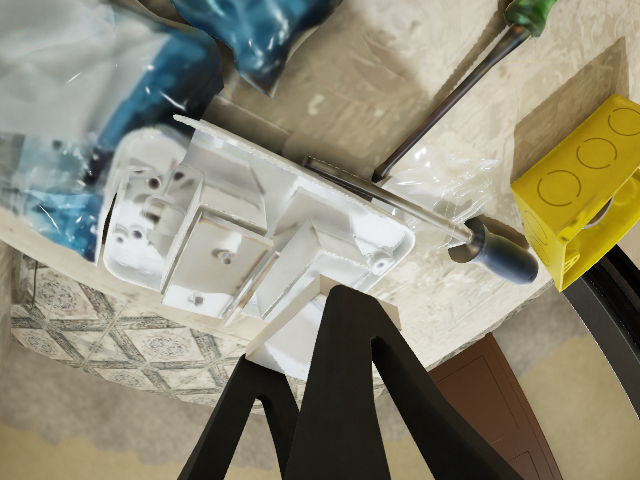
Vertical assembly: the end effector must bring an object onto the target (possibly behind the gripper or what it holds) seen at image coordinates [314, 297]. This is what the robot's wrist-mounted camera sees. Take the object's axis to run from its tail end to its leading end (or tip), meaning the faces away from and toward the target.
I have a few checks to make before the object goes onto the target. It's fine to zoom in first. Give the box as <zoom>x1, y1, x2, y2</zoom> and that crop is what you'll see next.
<zoom>170, 90, 510, 430</zoom>
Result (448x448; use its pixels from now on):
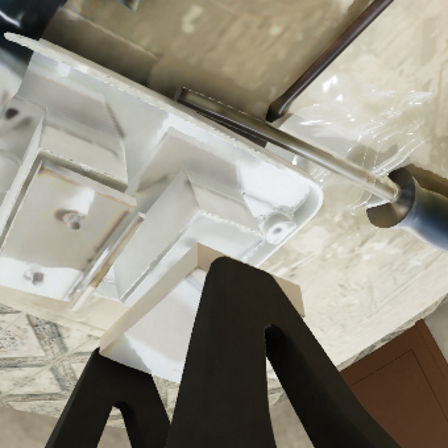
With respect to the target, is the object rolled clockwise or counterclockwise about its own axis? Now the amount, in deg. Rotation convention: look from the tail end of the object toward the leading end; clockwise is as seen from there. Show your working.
Across its leading end, its midline runs from [138, 298] to [238, 330]
Matched to the target, that would run from [139, 296] to [236, 332]
So it's rolled about 3° counterclockwise
So: counterclockwise, 3°
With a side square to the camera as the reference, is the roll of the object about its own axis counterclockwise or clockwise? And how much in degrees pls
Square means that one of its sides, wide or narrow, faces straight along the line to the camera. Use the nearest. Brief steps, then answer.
Across its leading end, its midline runs from [138, 298] to [238, 330]
Square to the camera, that would run from [132, 314] to [250, 316]
So it's rolled about 31° clockwise
So: clockwise, 31°
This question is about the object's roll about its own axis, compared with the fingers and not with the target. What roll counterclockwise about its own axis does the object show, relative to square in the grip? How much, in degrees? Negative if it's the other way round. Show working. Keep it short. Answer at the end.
Across its leading end, its midline runs from [138, 298] to [238, 330]
Square in the fingers, that would run from [141, 295] to [235, 333]
So it's rolled about 6° counterclockwise
So: 6
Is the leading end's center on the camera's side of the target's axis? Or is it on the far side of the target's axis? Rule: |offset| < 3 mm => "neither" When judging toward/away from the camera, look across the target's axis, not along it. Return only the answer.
camera's side
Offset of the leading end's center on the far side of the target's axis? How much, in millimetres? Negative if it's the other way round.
-16.0
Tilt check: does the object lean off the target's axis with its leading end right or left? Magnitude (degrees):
right, 12°
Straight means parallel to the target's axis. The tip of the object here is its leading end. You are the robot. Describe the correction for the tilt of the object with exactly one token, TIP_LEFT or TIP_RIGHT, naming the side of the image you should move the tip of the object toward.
TIP_LEFT
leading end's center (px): [191, 316]
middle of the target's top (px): [189, 273]
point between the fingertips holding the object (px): [170, 315]
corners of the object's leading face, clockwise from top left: [193, 240], [302, 285], [190, 362], [100, 336]
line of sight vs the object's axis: 59°
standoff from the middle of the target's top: 24.2 mm
